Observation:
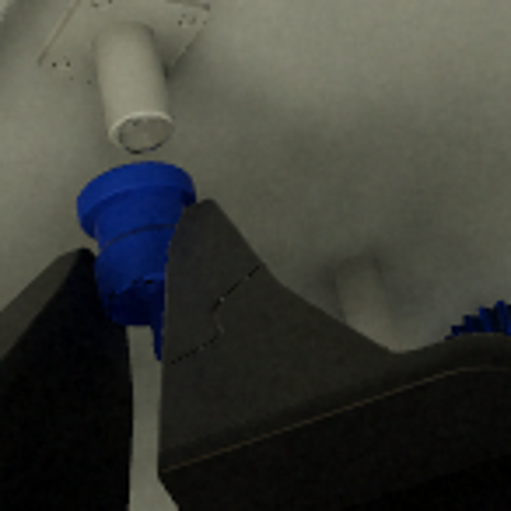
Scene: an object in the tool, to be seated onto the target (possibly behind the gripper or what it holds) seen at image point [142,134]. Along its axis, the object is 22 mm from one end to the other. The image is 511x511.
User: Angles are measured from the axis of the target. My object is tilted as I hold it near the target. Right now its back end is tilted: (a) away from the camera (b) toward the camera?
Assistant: a
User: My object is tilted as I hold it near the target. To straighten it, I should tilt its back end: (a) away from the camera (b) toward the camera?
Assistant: b
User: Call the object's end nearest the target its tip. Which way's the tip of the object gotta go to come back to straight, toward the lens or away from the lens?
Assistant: Away
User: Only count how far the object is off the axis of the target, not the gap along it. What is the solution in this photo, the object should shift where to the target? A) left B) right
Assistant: B
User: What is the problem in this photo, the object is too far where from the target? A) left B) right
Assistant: A
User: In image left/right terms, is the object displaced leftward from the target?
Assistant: Yes
